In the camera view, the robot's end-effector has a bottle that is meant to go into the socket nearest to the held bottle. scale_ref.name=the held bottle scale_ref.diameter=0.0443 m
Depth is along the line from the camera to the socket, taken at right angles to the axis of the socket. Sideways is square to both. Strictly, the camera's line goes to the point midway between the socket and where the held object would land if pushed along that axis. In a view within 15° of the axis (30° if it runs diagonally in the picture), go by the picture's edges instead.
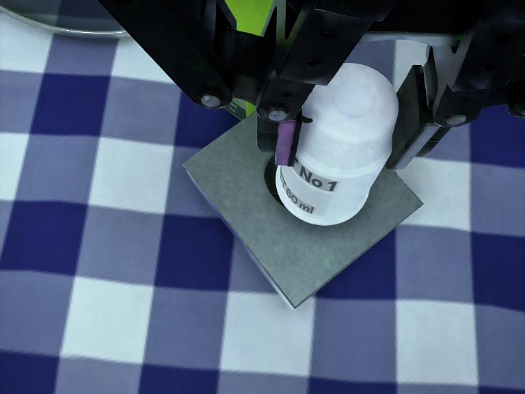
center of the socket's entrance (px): [309, 169]
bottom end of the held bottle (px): [322, 180]
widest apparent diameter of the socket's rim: 92 px
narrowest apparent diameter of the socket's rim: 87 px
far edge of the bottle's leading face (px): [336, 142]
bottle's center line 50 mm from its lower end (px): [342, 128]
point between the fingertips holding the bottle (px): [337, 146]
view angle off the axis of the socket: 19 degrees
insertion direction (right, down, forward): [0.01, 0.25, 0.97]
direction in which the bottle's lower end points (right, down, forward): [-0.02, 0.35, 0.94]
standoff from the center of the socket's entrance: 6.0 mm
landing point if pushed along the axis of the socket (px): [320, 184]
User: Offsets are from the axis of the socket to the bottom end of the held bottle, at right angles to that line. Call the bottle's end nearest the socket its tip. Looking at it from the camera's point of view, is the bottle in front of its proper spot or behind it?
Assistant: front
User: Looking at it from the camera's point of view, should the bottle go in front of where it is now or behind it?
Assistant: behind
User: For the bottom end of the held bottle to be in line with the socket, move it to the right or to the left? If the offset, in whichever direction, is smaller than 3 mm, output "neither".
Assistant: left
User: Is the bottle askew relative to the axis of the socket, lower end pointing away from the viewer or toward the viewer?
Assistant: toward
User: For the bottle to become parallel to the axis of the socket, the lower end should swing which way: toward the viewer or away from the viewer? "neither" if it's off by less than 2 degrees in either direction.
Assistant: away
